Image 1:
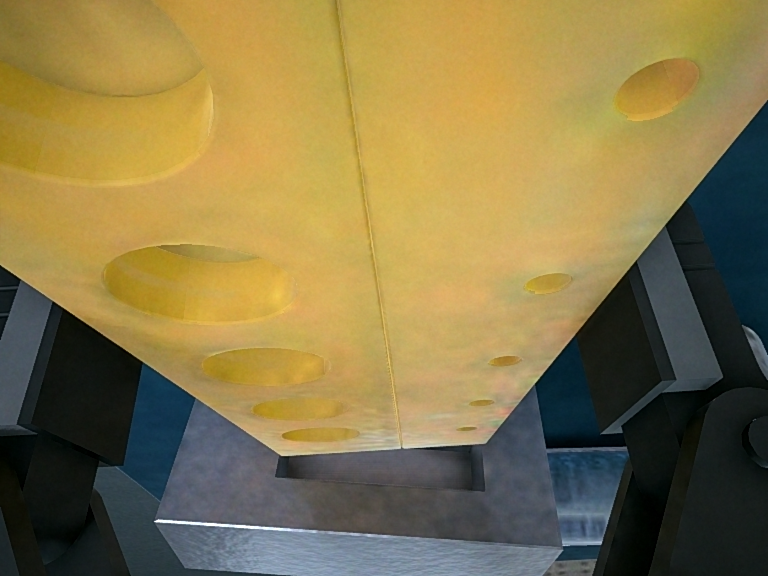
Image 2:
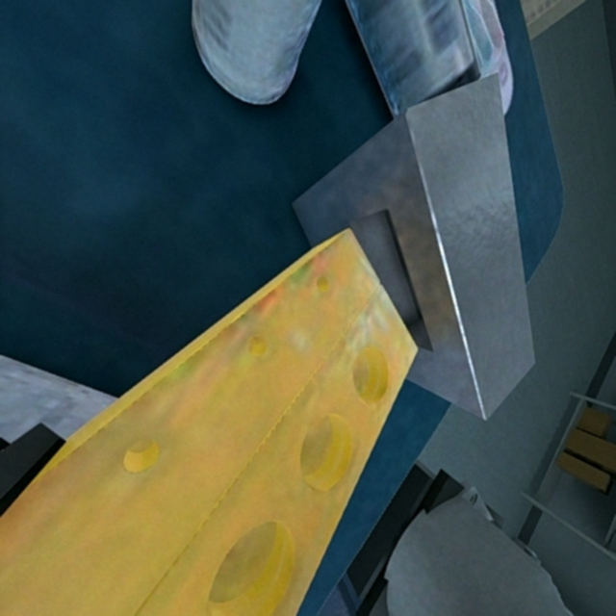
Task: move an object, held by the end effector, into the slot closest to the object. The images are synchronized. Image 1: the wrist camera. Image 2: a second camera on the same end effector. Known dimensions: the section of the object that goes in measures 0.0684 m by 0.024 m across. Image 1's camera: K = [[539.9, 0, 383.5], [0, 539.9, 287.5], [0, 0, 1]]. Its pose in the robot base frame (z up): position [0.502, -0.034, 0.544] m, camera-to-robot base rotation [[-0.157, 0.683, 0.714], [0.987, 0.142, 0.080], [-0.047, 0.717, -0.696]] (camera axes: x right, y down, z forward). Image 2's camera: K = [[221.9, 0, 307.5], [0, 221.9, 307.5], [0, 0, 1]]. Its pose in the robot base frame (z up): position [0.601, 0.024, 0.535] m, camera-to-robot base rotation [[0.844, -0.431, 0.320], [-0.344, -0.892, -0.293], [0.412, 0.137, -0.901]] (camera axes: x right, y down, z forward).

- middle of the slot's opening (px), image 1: [382, 449]
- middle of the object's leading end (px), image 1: [381, 414]
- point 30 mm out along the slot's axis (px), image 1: [386, 402]
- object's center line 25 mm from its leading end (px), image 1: [377, 396]
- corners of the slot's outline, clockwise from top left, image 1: [287, 410], [479, 423], [485, 491], [274, 477]
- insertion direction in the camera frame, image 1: [-0.05, 0.69, 0.72]
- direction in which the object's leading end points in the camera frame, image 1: [0.04, 0.42, 0.90]
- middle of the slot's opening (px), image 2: [391, 287]
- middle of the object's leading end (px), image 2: [366, 298]
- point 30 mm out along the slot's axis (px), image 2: [343, 321]
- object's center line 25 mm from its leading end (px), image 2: [341, 331]
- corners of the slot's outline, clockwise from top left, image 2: [348, 222], [387, 208], [434, 352], [393, 338]
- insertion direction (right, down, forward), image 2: [0.80, -0.53, 0.29]
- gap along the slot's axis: 9.7 mm
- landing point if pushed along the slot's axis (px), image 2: [380, 288]
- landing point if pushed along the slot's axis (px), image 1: [380, 428]
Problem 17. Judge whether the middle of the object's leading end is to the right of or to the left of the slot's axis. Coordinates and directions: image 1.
left
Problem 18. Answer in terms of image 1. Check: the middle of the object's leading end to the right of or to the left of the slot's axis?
left
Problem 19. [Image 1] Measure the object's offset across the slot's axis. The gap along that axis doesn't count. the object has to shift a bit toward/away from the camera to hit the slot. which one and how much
toward, 7.9 mm
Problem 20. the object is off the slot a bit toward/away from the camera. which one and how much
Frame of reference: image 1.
away, 7.9 mm
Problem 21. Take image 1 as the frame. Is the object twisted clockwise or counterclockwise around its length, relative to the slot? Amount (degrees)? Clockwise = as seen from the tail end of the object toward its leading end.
counterclockwise, 6 degrees
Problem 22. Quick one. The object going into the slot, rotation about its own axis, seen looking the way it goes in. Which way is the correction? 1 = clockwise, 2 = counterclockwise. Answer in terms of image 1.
1
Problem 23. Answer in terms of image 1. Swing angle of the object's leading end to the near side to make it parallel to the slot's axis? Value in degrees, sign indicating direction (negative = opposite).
19
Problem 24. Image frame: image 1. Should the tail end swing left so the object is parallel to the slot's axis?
no
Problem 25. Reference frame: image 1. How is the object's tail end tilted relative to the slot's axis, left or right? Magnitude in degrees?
left, 4 degrees
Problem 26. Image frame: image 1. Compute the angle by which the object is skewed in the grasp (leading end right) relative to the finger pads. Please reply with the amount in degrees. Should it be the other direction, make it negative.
0
